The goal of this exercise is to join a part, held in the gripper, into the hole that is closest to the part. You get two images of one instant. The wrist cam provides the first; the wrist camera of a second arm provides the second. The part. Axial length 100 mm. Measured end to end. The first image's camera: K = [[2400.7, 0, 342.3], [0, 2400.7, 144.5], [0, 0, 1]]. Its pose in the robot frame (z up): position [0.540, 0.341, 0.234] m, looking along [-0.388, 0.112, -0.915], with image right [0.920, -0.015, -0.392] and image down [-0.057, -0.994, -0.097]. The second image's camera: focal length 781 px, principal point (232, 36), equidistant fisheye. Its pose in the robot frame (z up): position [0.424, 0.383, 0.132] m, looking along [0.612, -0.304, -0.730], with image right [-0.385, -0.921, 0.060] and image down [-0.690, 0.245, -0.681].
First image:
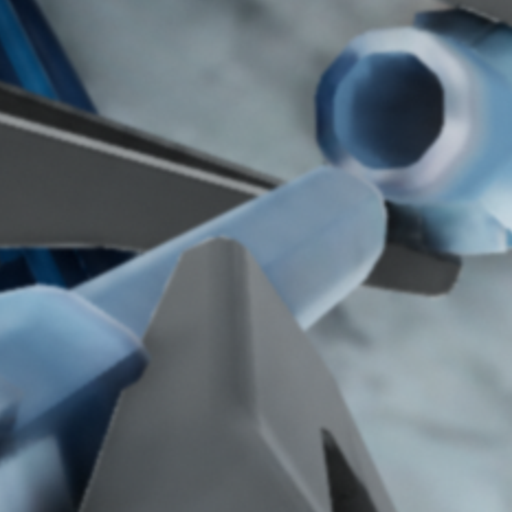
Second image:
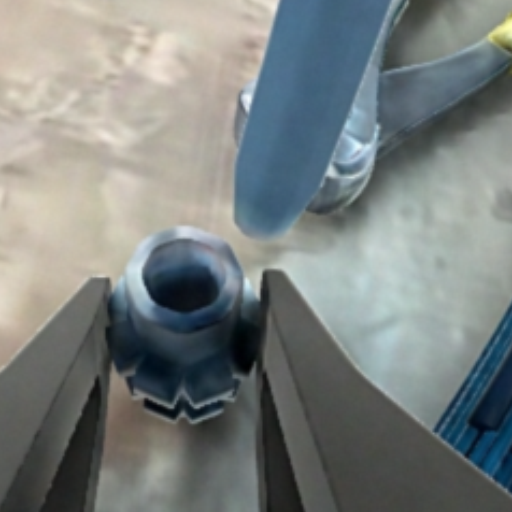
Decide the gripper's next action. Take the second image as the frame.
Swing the part's rear end 7° to the left and 14° nearer to the camera, pivoting on its leading end. Shift the part 8.6 mm to the left and 4.1 mm nearer to the camera. Then slide it straight in.
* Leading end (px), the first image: (347, 213)
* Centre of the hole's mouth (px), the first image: (388, 110)
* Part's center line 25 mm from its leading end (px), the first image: (268, 264)
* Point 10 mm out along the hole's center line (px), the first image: (343, 97)
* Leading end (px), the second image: (261, 220)
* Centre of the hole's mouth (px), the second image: (184, 275)
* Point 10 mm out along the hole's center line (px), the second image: (184, 237)
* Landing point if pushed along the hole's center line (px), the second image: (255, 253)
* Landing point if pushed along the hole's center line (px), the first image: (386, 220)
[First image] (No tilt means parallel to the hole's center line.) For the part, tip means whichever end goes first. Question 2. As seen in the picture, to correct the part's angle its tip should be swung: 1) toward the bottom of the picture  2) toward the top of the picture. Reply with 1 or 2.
1
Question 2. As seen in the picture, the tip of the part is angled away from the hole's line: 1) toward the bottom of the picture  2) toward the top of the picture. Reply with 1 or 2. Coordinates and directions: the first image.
2
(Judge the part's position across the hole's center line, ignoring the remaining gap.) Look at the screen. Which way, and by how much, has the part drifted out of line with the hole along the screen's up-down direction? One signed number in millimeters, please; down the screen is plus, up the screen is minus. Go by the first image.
+9.3 mm
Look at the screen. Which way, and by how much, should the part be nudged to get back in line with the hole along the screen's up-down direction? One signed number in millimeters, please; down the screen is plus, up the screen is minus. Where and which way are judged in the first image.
-9.3 mm
